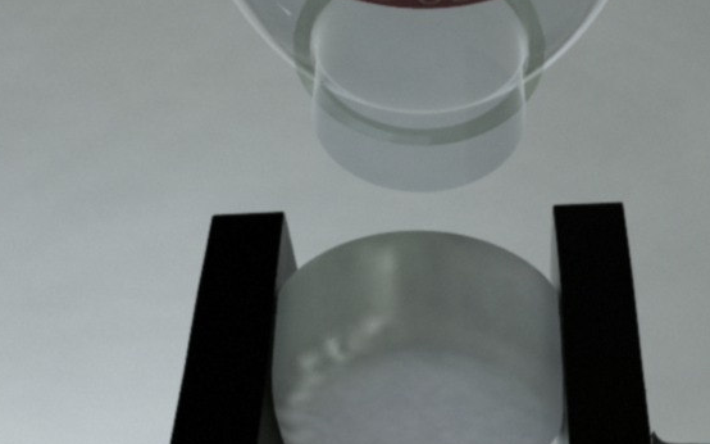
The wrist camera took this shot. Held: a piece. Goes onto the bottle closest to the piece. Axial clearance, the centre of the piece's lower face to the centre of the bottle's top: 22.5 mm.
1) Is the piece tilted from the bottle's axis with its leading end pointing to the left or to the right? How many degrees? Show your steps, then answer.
Leading end at [419, 325]
10 mm back along its center line: [418, 410]
If it were straight, that would be at [418, 411]
The difference has a component of 0.1 px to the left
At about 10.87 px/mm, that's 0.1 / 10.87 = 0.0 mm
Its rear end leans asin(0.0 / 10) = 0° that way
So: 0 deg
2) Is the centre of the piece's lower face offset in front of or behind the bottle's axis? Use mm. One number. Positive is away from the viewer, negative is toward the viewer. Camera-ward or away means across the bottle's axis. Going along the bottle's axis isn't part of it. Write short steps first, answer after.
Leading end at [419, 325], bottle at [419, 119]
Gap along the axis ≈ 22.5 mm
Pushed straight on, it lands at [421, 160]
Its miss has a component of 41.7 px away from the viewer
Scale that way ≈ 6.74 px/mm
Offset = 41.7 / 6.74 = 6.2 mm
So: 6.2
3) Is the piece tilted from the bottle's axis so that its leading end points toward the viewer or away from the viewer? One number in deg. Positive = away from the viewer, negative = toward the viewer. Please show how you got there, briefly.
If it were straight, the piece would be seen about 53° from end-on
It's seen about 52° from end-on
Its rear end leans 53 - 52 = 1° toward the viewer, so its leading end points away from the viewer
So: 1
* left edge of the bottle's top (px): [310, 116]
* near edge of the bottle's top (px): [420, 34]
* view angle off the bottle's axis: 43 deg
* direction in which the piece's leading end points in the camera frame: [-0.04, -0.76, 0.65]
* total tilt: 1 deg
